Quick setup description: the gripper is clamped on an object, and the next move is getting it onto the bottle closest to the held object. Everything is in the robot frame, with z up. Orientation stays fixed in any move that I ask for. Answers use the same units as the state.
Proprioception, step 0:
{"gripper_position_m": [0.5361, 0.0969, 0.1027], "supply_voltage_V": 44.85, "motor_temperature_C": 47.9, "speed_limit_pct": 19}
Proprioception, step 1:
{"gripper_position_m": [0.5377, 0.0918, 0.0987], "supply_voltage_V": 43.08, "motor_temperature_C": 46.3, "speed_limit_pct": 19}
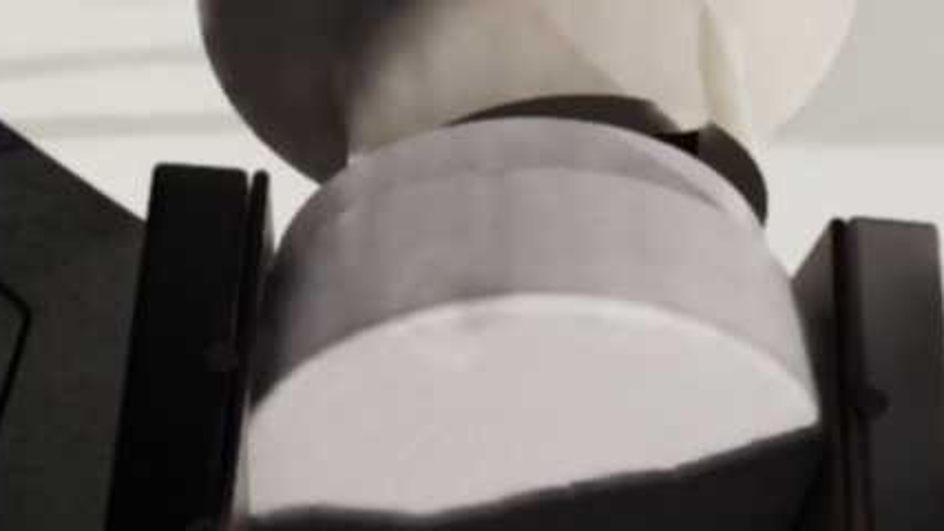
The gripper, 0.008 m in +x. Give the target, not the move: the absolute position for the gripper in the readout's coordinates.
[0.5457, 0.0918, 0.0987]

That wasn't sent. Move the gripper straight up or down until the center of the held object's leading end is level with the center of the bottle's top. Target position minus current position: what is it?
[0.0000, 0.0000, -0.0067]
